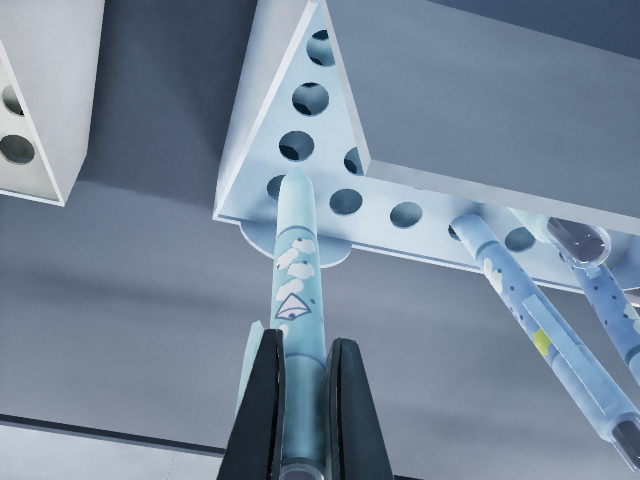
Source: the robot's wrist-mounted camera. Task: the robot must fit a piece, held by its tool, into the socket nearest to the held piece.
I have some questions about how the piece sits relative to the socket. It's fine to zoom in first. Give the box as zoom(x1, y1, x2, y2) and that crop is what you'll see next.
zoom(220, 120, 370, 270)
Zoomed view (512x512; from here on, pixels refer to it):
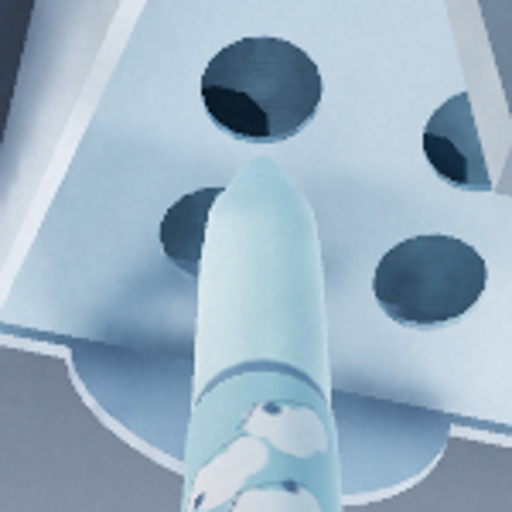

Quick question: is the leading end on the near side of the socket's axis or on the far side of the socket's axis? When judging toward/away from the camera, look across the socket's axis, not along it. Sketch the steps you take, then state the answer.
Leading end at (261,165), socket at (261,90)
Gap along the axis ≈ 11.1 mm
Pushed straight in, it lands at (261,105)
Its miss has a component of 15.3 px to the far side
Scale that way ≈ 9.22 px/mm
Offset = 15.3 / 9.22 = 1.7 mm
Answer: far side

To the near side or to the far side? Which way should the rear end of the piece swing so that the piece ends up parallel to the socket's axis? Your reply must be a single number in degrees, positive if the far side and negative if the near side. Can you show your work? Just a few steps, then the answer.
If it were straight, the piece would be seen about 31° from end-on
It's seen about 22° from end-on
Its rear end leans 31 - 22 = 9° to the near side, so its leading end points to the far side
Answer: 9

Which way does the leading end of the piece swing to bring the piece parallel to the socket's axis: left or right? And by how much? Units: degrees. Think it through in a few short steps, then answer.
Leading end at (261,165)
50 mm back along its center line: (261,421)
If it were straight, that would be at (260,507)
The difference has a component of 0.7 px right
At about 13.4 px/mm, that's 0.7 / 13.4 = 0.1 mm
Its rear end leans asin(0.1 / 50) = 0° that way
Answer: 0°

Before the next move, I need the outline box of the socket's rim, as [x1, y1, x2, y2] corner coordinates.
[199, 35, 323, 142]

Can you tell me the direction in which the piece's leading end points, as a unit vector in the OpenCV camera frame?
[-0.03, -0.47, 0.88]
